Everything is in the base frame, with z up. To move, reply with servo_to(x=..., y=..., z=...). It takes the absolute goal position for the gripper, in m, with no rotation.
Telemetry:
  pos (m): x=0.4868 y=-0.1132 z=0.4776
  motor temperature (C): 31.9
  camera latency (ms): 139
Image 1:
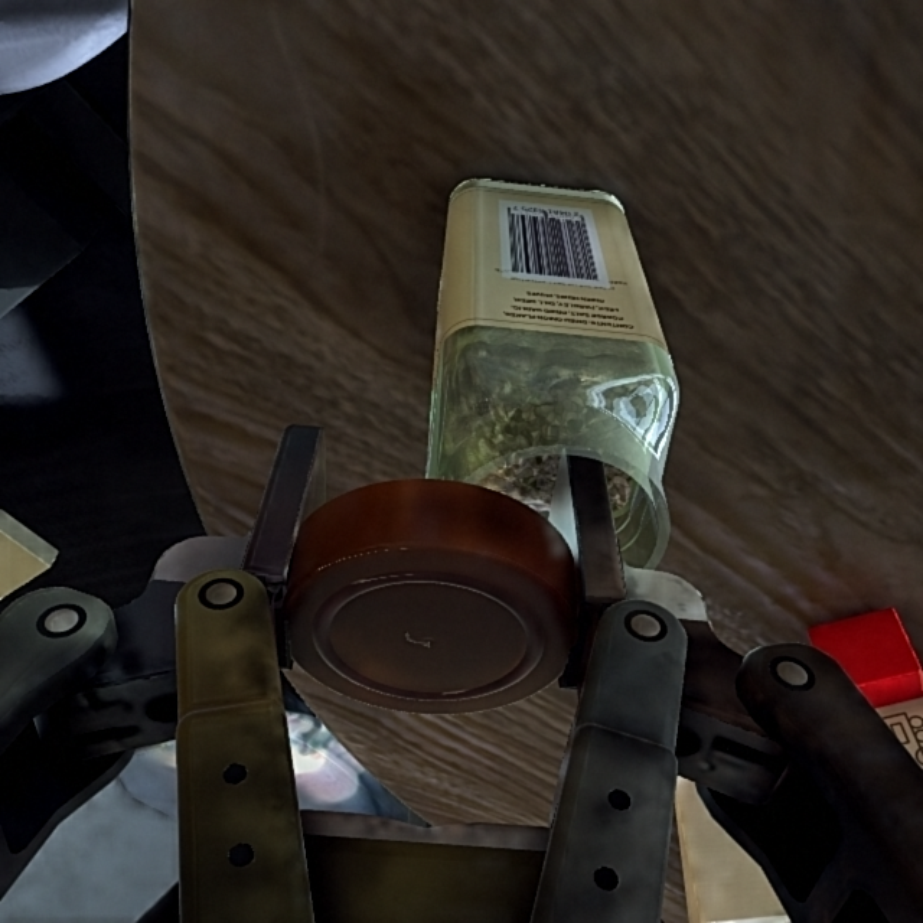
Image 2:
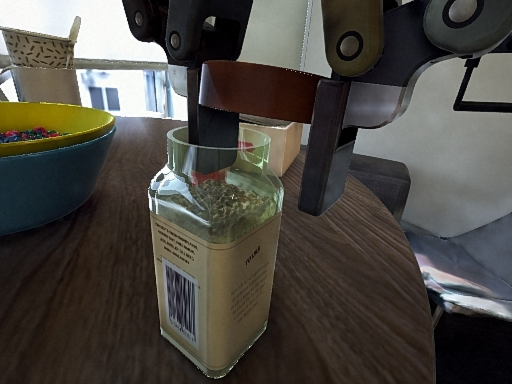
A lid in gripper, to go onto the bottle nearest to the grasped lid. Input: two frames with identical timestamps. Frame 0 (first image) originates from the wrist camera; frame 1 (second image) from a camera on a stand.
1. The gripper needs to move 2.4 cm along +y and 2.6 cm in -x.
servo_to(x=0.4608, y=-0.0892, z=0.4776)
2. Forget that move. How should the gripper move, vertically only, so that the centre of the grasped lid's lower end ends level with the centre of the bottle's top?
servo_to(x=0.4868, y=-0.1132, z=0.4671)
